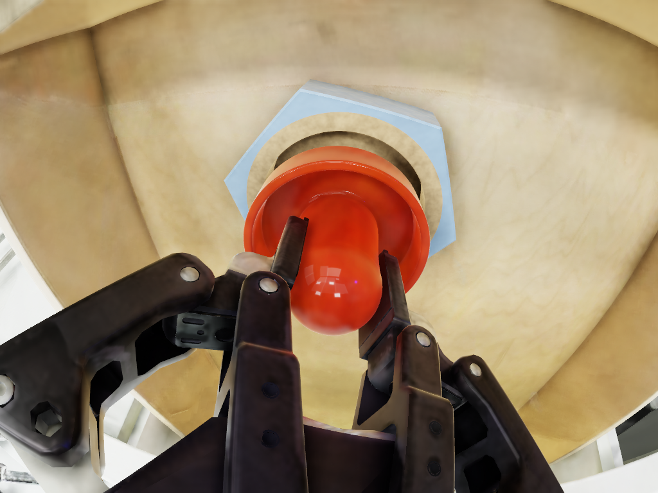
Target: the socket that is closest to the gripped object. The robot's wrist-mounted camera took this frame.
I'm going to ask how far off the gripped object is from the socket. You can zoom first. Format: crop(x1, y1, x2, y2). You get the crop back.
crop(150, 120, 510, 480)
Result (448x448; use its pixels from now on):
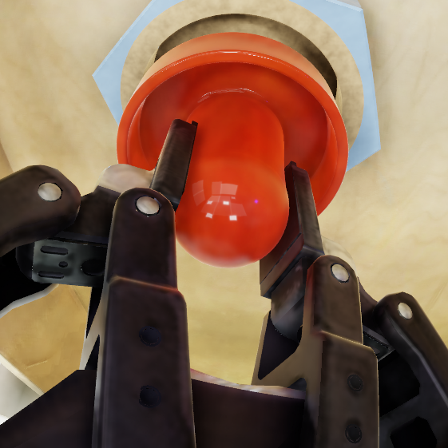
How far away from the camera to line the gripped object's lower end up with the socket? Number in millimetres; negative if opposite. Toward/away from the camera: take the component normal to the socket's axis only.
-3.2
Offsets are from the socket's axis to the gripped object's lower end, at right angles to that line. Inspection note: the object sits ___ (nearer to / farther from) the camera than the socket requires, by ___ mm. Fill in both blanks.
Farther from, 3.2 mm
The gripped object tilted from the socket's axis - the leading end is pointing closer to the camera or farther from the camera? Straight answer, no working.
farther
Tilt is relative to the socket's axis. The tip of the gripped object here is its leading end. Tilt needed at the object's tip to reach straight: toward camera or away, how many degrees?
Toward, 6°
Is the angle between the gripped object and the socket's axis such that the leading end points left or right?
left
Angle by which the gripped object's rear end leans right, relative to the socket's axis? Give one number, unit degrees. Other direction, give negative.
+3
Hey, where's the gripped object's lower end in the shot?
(233, 133)
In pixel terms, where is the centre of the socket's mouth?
(239, 111)
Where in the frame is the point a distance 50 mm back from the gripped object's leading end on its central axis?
(226, 232)
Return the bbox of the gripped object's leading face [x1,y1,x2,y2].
[130, 31, 337, 212]
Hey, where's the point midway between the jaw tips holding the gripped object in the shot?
(232, 165)
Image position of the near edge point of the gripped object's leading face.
(250, 32)
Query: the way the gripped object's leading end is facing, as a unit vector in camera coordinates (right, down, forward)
[0.06, -0.55, 0.83]
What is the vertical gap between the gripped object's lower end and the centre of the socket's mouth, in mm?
9.6 mm
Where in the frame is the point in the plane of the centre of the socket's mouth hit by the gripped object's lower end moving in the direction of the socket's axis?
(236, 118)
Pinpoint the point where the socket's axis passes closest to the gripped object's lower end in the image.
(236, 126)
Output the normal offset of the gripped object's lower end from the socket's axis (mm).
3.3 mm
